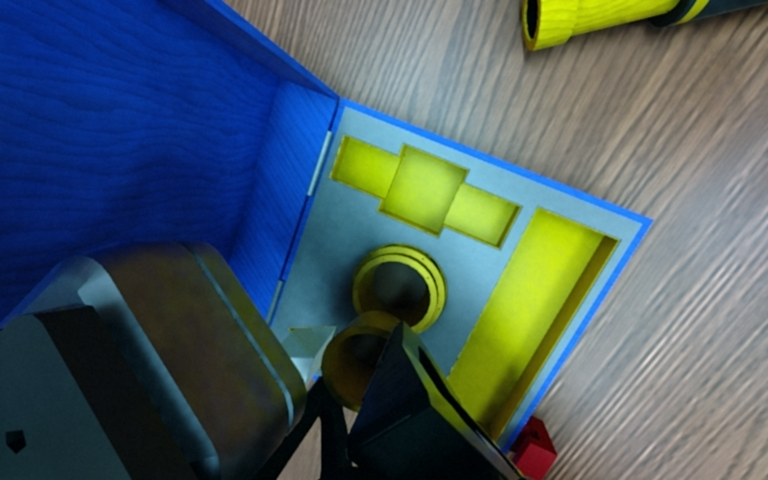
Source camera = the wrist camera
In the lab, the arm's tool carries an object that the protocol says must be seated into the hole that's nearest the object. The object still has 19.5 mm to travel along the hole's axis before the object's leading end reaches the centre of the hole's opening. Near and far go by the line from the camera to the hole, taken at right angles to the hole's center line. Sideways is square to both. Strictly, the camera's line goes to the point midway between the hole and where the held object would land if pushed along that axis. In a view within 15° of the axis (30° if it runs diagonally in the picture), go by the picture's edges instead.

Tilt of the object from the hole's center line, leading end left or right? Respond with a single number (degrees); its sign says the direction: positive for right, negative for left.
-2
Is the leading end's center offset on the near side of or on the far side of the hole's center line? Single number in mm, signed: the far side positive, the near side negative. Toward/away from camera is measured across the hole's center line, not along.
19.0
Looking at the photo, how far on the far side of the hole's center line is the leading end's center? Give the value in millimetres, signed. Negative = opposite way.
19.0
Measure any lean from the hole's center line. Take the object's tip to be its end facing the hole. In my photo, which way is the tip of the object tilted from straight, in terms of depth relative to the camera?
Away from the camera
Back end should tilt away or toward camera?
away
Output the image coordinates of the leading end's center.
(377, 340)
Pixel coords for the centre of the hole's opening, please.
(393, 296)
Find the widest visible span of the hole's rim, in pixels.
74
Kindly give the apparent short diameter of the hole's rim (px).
68
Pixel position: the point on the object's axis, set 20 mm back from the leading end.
(371, 359)
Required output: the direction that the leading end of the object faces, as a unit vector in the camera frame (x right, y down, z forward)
[0.13, -0.14, 0.98]
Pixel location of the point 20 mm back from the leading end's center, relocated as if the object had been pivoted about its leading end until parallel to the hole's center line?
(369, 361)
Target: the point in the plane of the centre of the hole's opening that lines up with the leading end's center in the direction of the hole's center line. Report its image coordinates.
(384, 324)
